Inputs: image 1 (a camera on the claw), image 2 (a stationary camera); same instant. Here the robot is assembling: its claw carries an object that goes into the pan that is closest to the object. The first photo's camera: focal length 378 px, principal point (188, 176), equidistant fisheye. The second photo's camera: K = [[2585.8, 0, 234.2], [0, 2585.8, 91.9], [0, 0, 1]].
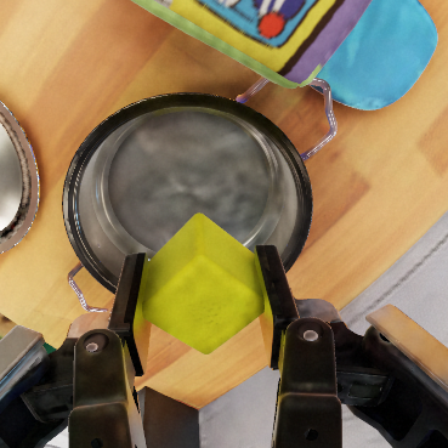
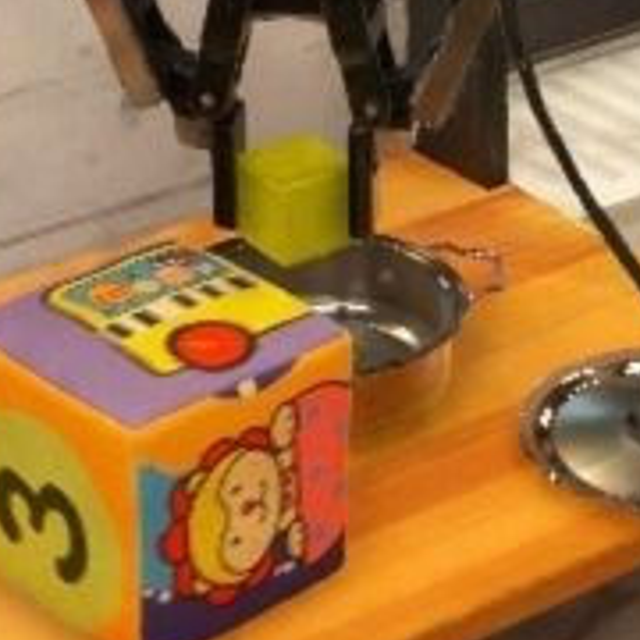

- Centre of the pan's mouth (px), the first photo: (186, 221)
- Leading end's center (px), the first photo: (202, 259)
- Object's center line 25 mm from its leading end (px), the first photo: (203, 304)
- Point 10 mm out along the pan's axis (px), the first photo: (186, 235)
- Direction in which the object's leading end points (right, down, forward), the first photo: [0.01, -0.36, 0.93]
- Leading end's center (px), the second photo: (297, 240)
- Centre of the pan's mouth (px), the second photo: (310, 298)
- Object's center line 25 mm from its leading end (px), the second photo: (295, 169)
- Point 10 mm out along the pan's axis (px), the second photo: (309, 270)
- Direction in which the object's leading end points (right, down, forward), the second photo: [0.03, 0.91, 0.42]
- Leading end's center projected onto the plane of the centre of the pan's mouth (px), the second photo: (298, 287)
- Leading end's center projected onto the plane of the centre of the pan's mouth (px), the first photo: (201, 235)
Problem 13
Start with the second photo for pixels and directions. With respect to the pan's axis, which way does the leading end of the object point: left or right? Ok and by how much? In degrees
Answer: 0°
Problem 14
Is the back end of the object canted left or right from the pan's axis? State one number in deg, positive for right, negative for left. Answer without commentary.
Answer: 0
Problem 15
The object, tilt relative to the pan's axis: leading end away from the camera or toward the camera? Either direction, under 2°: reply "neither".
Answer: neither
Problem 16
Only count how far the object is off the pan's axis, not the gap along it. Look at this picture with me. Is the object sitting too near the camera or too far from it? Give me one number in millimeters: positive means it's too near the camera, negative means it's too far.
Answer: -7.3 mm
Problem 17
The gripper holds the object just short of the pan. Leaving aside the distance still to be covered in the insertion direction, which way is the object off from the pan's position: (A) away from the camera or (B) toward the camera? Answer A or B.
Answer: A
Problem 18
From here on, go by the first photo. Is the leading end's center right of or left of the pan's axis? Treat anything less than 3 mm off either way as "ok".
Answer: Right
